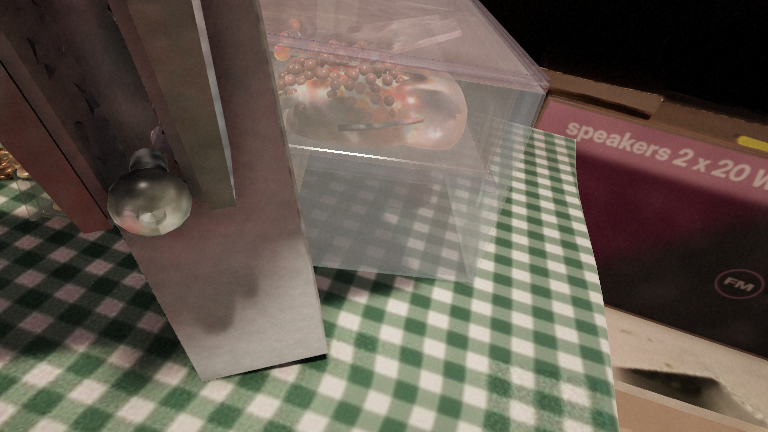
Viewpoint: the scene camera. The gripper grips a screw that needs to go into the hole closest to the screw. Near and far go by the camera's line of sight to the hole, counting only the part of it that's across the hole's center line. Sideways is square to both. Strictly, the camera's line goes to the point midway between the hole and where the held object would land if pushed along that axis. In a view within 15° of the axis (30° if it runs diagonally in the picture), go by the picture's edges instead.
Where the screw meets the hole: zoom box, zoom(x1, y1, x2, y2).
zoom(60, 60, 270, 270)
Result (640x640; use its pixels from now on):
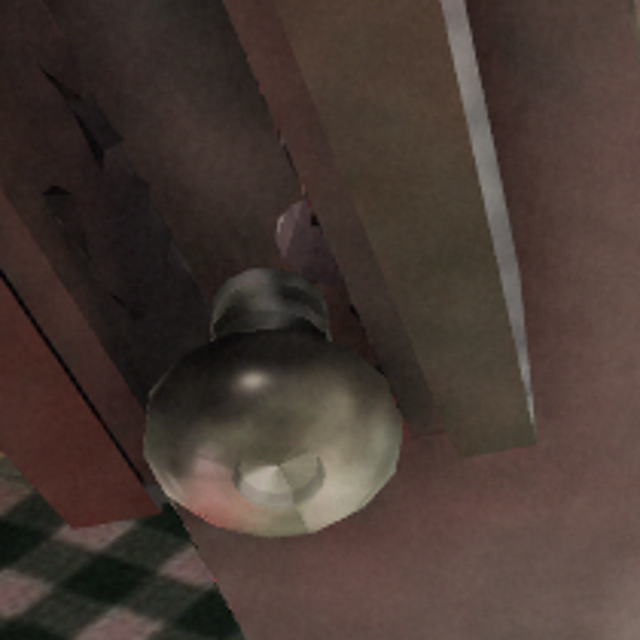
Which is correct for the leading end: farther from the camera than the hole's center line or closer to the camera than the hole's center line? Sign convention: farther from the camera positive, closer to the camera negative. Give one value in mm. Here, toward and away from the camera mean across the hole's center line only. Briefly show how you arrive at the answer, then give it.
Leading end at x=271, y=314, hole at x=331, y=242
Gap along the axis ≈ 14.8 mm
Pushed straight in, it lands at x=308, y=200
Its miss has a component of 32.9 px closer to the camera
Scale that way ≈ 12.99 px/mm
Offset = 32.9 / 12.99 = 2.5 mm
=> -2.5
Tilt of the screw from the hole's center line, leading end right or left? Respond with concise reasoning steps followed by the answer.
Leading end at x=271, y=314
10 mm back along its center line: x=276, y=410
If it were straight, that would be at x=239, y=411
The difference has a component of 35.0 px right
At about 21.32 px/mm, that's 35.0 / 21.32 = 1.6 mm
Its tail end leans asin(1.6 / 10) = 9° that way, so its leading end points left
=> Left
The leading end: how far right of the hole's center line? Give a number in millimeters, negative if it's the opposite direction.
-2.1
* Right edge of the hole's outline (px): x=384, y=259
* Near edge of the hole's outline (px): x=344, y=199
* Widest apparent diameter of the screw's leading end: 117 px
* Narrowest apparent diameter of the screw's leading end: 89 px
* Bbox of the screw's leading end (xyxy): [211, 268, 328, 358]
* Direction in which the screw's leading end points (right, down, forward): [-0.40, -0.59, 0.70]
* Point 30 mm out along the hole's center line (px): x=253, y=517
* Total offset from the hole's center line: 3.3 mm
